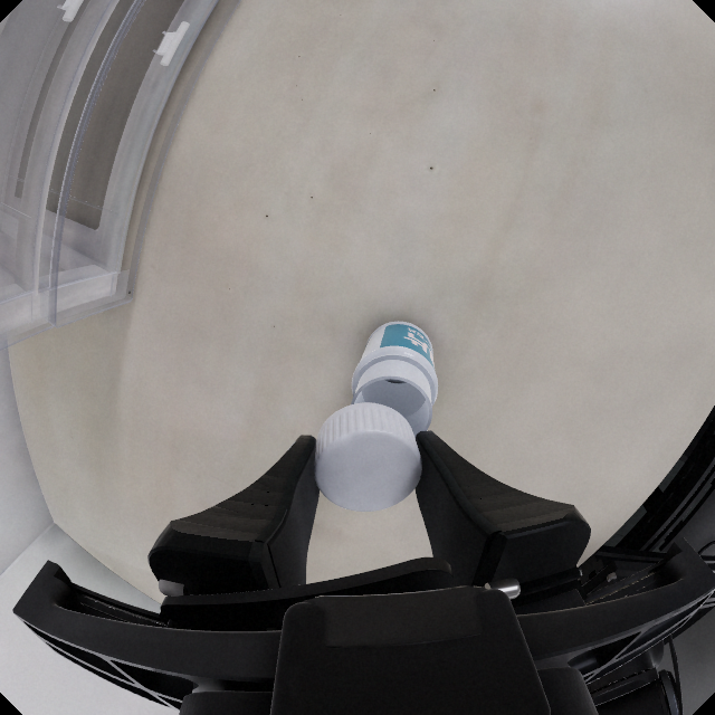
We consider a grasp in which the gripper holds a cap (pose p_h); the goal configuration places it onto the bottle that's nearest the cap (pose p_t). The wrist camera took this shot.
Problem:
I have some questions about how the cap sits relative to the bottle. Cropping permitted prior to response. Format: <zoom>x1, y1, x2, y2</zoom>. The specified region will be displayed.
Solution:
<zoom>250, 310, 470, 530</zoom>
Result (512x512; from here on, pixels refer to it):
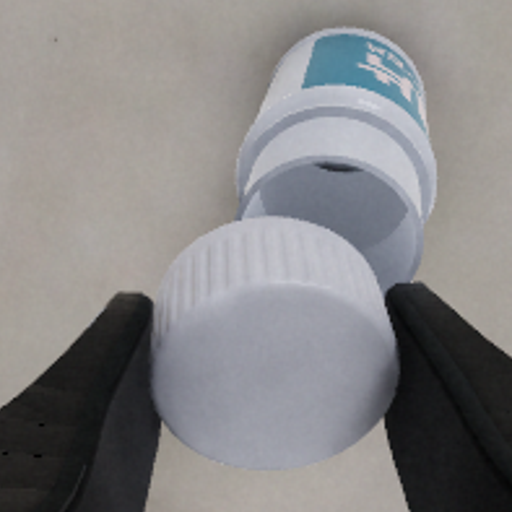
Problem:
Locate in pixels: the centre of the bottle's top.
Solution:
[327, 243]
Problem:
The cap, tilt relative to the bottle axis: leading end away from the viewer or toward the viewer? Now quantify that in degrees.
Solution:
away, 2°
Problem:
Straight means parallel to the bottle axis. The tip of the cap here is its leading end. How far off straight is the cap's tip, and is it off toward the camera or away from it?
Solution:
2°, away from the camera
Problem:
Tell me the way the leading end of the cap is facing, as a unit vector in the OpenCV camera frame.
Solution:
[-0.05, -0.34, 0.94]
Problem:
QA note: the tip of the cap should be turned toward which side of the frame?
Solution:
Right
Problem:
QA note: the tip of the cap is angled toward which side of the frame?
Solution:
Left
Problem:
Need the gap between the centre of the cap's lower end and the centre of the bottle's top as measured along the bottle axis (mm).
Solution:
8.2 mm
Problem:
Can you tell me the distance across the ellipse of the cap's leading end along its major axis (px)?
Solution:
226 px
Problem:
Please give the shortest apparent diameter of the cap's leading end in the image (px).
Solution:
184 px
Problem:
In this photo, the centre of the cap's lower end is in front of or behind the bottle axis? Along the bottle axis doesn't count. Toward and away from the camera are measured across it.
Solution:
behind
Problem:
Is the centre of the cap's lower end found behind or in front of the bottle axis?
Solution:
behind
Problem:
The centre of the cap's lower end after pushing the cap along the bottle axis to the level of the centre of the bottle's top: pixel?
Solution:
[274, 287]
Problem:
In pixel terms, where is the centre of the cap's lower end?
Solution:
[267, 314]
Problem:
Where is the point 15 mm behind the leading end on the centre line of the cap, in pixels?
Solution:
[274, 373]
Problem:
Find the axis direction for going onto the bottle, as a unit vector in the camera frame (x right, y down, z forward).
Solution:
[0.16, -0.34, 0.93]
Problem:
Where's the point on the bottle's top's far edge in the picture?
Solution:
[311, 320]
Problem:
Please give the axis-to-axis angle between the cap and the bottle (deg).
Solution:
12°
